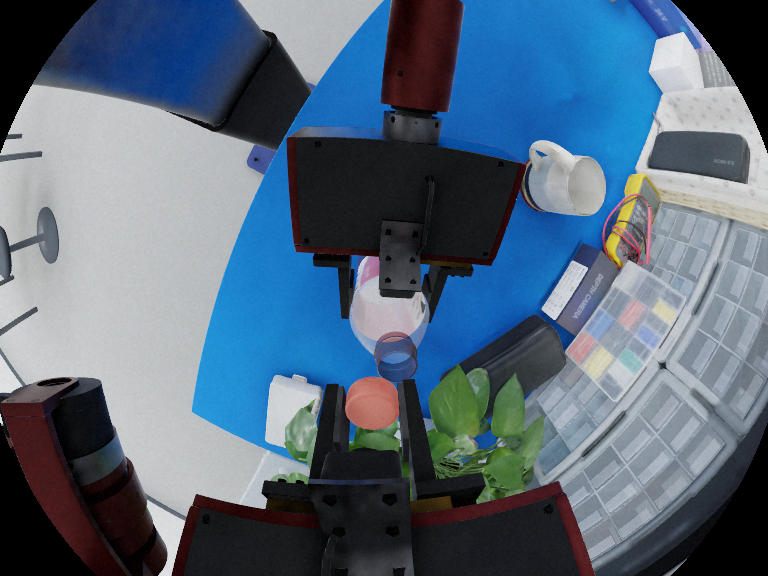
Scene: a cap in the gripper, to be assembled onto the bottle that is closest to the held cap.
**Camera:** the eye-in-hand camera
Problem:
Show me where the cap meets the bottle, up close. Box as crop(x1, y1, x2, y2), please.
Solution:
crop(280, 300, 450, 470)
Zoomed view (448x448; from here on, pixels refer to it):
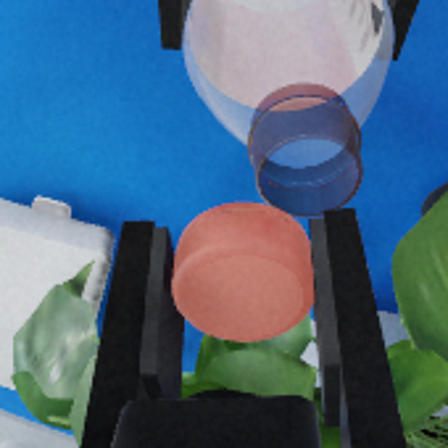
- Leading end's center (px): [244, 252]
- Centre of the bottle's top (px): [309, 178]
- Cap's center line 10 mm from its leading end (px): [244, 283]
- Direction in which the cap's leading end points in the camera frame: [-0.03, -0.32, 0.95]
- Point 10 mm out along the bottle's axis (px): [313, 205]
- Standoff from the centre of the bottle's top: 15.2 mm
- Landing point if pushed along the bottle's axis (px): [243, 210]
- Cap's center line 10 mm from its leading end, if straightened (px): [244, 284]
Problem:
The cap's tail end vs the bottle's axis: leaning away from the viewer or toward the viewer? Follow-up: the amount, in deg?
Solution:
Toward, 2 degrees
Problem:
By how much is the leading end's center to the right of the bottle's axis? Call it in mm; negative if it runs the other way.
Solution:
-16.1
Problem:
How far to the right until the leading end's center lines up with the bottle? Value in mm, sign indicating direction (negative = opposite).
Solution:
16.1
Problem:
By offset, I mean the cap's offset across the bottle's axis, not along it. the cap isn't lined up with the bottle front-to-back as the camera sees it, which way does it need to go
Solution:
forward, toward the camera
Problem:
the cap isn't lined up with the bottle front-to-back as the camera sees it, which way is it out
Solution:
back, away from the camera
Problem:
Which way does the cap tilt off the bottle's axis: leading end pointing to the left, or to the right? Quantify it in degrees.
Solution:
0 degrees
